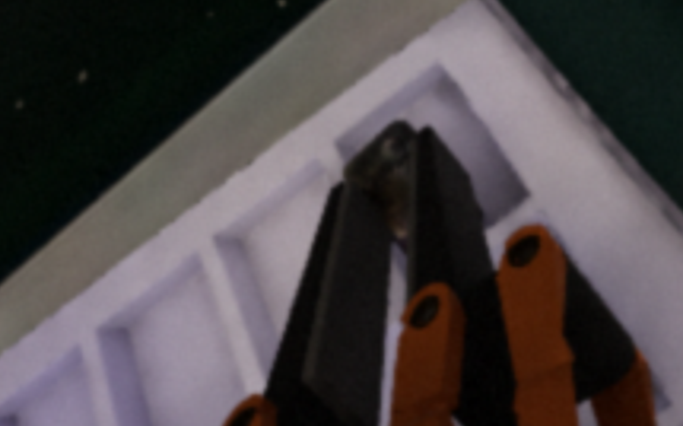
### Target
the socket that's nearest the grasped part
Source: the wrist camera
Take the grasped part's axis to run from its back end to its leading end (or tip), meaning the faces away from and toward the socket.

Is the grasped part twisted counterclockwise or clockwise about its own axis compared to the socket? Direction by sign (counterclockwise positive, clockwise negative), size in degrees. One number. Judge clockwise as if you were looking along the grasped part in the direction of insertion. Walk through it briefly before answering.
Across its leading end, its midline runs from (369, 142) to (457, 246)
Matched to the socket, that would run from (373, 139) to (453, 249)
So it's rolled about 4° counterclockwise
=> +4

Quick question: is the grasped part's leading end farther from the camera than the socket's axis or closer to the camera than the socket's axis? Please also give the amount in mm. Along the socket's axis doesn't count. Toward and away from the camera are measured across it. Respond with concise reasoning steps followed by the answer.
Leading end at (412, 193), socket at (424, 166)
Gap along the axis ≈ 13.2 mm
Pushed straight in, it lands at (429, 197)
Its miss has a component of 12.6 px closer to the camera
Scale that way ≈ 2.87 px/mm
Offset = 12.6 / 2.87 = 4.4 mm
=> 4.4 mm closer

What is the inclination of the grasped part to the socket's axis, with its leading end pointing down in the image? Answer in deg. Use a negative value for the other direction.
-16

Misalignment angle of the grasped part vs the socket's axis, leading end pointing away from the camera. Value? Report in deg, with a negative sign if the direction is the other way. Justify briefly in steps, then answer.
Leading end at (412, 193)
10 mm back along its center line: (404, 203)
If it were straight, that would be at (398, 190)
The difference has a component of 7.6 px closer to the camera
At about 3.22 px/mm, that's 7.6 / 3.22 = 2.4 mm
Its back end leans asin(2.4 / 10) = 14° that way, so its leading end points farther from the camera
=> +14

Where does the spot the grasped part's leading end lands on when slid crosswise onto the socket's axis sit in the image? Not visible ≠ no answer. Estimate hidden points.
(407, 161)
